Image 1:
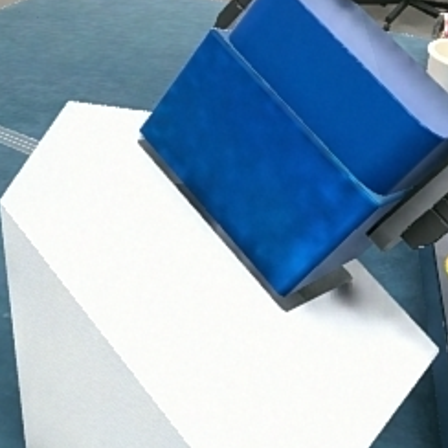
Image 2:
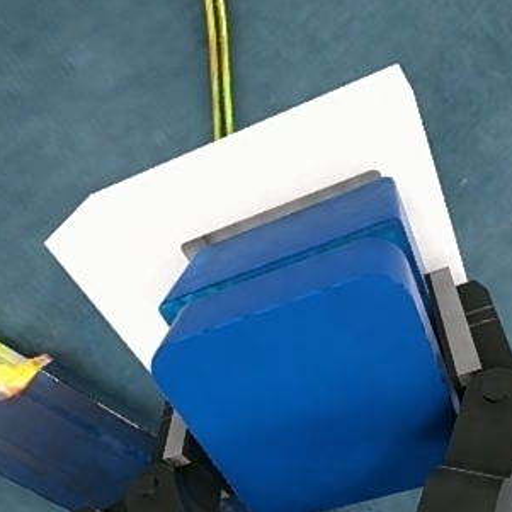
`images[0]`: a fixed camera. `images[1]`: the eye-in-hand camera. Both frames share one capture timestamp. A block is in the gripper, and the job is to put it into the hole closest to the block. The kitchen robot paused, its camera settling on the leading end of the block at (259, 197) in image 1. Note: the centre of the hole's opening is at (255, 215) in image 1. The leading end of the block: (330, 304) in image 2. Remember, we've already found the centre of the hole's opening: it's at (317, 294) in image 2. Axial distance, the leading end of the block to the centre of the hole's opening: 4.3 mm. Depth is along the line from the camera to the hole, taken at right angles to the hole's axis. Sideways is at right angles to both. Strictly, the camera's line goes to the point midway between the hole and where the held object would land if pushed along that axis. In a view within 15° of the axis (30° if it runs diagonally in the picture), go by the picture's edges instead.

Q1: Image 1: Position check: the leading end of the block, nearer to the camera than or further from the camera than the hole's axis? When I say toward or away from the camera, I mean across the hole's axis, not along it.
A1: Further
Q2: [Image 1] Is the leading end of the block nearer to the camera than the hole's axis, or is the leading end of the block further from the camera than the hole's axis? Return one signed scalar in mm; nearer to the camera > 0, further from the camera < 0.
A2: -3.3
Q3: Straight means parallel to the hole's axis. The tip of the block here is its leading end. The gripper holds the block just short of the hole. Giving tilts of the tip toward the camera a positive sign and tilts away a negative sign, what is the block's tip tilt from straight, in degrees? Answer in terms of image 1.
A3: -5.8°
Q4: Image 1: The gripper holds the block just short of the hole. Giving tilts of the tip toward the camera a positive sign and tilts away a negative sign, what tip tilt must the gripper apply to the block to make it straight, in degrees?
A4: +5.8°
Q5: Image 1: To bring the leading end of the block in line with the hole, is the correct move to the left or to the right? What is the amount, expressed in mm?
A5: Right, 2.9 mm
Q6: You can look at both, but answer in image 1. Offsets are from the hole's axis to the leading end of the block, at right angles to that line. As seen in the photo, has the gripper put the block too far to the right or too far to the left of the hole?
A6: It has put it too far to the left.
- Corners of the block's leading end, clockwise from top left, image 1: (136, 128), (243, 123), (362, 254), (282, 298)
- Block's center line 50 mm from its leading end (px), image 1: (375, 69)
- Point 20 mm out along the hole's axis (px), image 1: (299, 168)
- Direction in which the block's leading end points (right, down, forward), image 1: [-0.57, 0.63, 0.53]
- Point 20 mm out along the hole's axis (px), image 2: (315, 331)
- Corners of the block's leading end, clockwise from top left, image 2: (193, 251), (392, 173), (454, 352), (283, 404)
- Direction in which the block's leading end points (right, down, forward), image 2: [0.03, -0.53, 0.85]
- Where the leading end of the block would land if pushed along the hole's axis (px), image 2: (330, 297)
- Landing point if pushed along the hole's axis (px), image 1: (250, 206)
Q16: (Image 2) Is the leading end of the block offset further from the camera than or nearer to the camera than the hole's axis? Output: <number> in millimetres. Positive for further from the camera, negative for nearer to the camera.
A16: 0.8
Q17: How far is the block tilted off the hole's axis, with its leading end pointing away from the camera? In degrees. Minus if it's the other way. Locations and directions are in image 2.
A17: 5.0
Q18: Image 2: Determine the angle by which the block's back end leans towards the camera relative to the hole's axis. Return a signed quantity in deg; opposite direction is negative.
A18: 5.0
